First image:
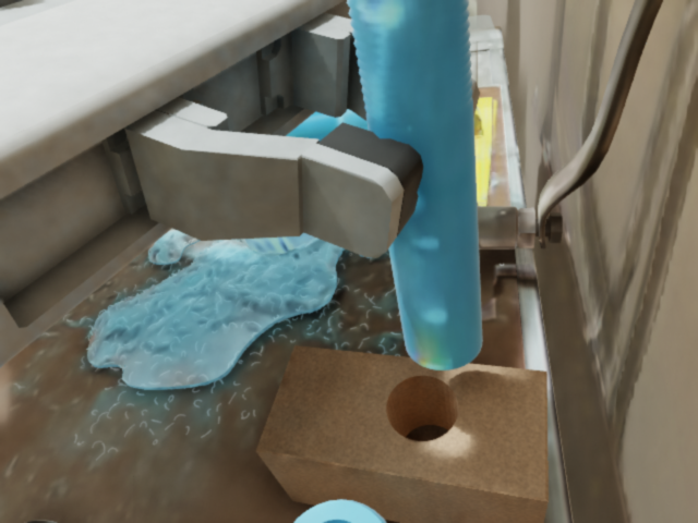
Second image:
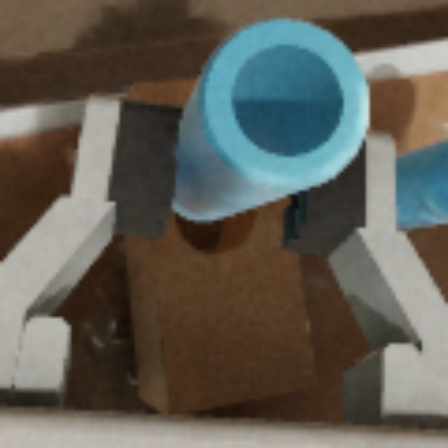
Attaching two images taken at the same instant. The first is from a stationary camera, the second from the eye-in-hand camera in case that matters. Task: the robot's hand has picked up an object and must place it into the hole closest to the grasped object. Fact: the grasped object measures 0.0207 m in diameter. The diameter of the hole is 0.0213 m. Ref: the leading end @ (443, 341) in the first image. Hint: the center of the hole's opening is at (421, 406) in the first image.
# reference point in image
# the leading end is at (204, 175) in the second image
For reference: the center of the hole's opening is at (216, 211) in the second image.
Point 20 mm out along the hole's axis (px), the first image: (415, 371)
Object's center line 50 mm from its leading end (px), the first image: (426, 181)
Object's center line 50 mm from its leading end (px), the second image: (233, 149)
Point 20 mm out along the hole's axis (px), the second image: (237, 203)
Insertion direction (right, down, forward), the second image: [-0.36, 0.22, 0.91]
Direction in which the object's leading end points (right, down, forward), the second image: [-0.23, 0.18, 0.96]
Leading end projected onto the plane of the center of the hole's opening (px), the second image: (182, 187)
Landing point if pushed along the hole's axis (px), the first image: (448, 386)
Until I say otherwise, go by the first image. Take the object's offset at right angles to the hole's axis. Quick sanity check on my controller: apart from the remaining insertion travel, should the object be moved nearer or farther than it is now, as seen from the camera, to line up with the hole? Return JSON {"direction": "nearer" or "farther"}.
{"direction": "nearer"}
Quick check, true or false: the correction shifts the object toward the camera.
True
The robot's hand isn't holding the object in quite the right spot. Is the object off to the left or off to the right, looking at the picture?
It's off to the right.
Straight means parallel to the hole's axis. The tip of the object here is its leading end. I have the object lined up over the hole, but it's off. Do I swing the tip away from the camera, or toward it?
Away from the camera.
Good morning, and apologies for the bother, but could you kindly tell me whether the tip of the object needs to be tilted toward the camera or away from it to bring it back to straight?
Away
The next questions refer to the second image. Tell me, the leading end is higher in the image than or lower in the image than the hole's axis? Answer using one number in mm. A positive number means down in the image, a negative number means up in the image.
-6
